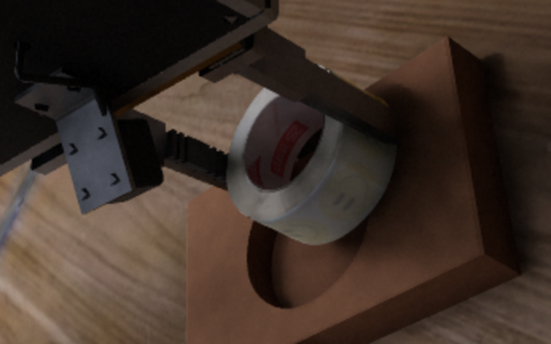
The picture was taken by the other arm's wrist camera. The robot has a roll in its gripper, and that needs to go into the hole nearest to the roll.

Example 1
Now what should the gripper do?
Move the roll 26.4 mm down in the image. Then slide it straight in.
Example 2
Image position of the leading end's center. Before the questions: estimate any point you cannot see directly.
(335, 168)
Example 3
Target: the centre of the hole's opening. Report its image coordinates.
(306, 226)
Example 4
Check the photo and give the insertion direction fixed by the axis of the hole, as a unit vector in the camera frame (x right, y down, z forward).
[0.76, 0.39, 0.53]
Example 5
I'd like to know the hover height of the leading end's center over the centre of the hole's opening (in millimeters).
2.2 mm
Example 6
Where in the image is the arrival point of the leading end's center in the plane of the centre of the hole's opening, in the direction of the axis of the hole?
(339, 170)
